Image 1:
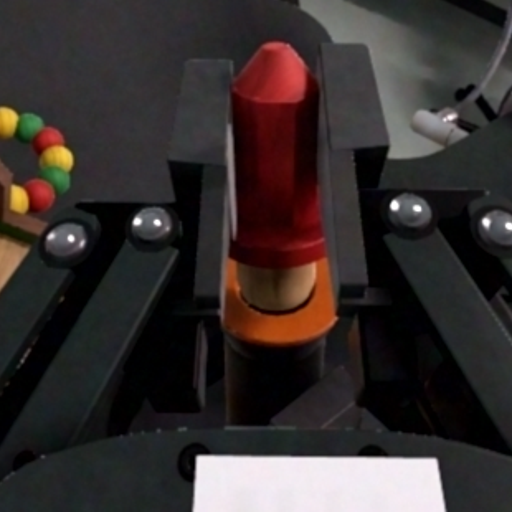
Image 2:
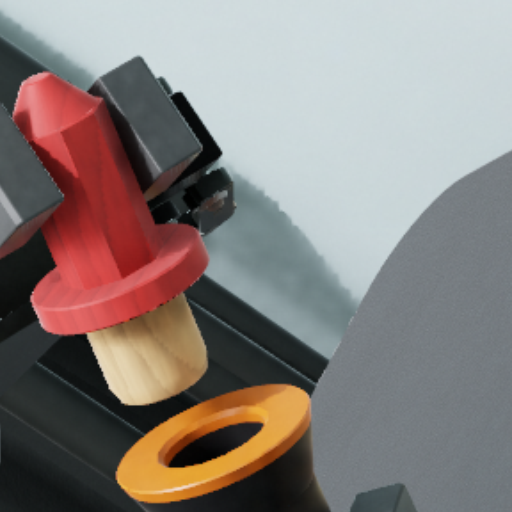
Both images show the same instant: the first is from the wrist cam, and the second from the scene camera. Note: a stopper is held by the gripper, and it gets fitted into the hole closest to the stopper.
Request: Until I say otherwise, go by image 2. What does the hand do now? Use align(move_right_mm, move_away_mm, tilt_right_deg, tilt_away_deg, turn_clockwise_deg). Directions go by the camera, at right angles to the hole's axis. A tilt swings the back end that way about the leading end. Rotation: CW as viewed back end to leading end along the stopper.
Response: align(3.0, -7.1, -1, 1, 0)
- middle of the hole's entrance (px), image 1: (275, 285)
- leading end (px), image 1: (275, 286)
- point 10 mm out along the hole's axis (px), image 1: (276, 245)
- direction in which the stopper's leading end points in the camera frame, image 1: [0.01, 0.90, 0.44]
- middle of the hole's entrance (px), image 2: (212, 436)
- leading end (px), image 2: (164, 383)
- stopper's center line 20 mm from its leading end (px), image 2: (108, 251)
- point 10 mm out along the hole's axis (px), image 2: (183, 371)
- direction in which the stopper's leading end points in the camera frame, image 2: [0.36, 0.87, 0.35]
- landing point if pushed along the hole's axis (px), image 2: (184, 428)
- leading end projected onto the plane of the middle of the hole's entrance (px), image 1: (274, 315)
